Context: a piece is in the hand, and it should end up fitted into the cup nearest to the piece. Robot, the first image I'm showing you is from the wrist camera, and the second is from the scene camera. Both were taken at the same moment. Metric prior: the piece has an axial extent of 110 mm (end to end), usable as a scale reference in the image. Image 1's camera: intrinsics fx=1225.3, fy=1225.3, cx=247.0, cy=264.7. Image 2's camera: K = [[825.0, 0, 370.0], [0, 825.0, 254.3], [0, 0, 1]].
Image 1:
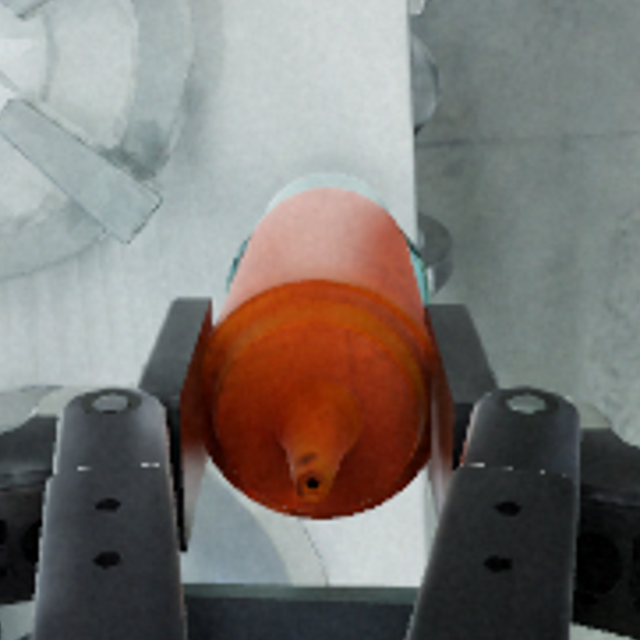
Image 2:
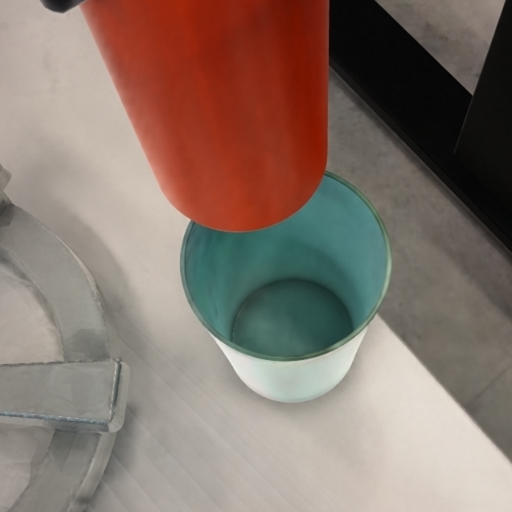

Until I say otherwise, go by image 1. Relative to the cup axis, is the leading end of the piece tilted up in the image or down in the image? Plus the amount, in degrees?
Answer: down, 1°
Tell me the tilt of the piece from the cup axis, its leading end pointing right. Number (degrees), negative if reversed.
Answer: 1
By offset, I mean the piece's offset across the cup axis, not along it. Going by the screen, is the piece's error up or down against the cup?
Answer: The error is up on the screen.
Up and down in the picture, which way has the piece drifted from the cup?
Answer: Up
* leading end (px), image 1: (327,268)
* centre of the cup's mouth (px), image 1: (327,301)
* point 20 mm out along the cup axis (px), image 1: (327,325)
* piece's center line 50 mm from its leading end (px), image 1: (322,335)
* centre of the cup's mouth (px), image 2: (286,257)
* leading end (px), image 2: (241,154)
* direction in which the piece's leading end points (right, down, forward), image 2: [-0.05, 0.36, 0.93]
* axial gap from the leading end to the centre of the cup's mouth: 27 mm
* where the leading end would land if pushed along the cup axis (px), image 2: (250,210)
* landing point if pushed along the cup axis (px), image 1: (327,241)
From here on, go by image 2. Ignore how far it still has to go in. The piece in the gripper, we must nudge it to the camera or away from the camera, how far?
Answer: To the camera, 12 mm.
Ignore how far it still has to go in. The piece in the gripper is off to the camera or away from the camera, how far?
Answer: Away from the camera, 12 mm.
